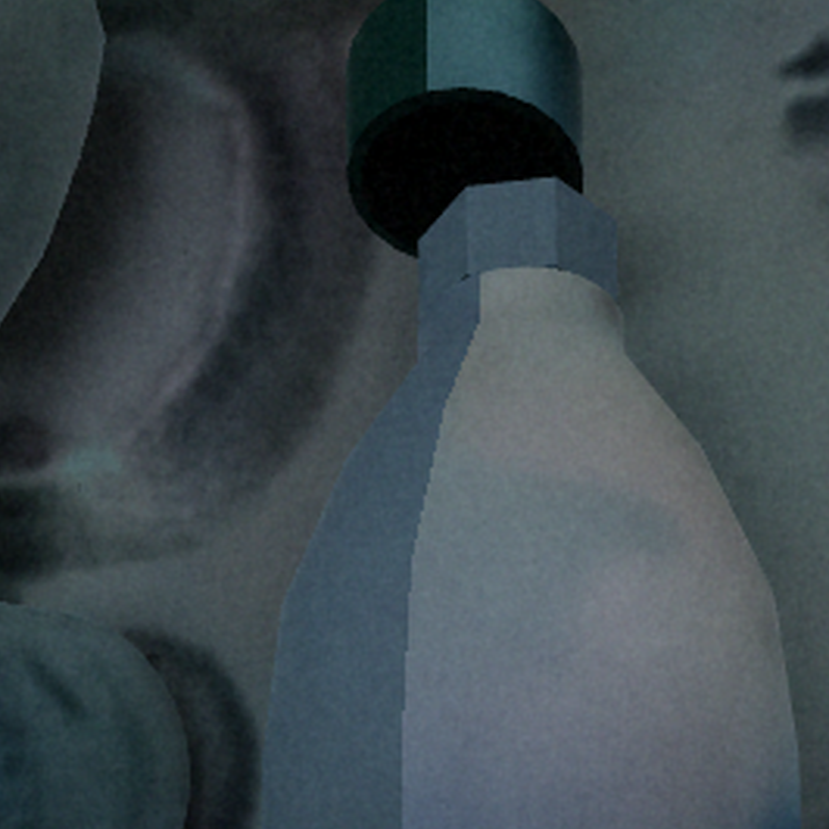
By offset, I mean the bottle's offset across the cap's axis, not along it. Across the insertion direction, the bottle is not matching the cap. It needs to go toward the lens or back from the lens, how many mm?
Back from the lens, 2.4 mm.

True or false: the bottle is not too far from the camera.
True

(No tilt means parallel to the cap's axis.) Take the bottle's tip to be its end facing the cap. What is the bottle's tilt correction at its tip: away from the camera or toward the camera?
The tip needs 5° toward the camera.

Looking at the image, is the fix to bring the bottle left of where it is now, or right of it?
The fix is to bring it left.
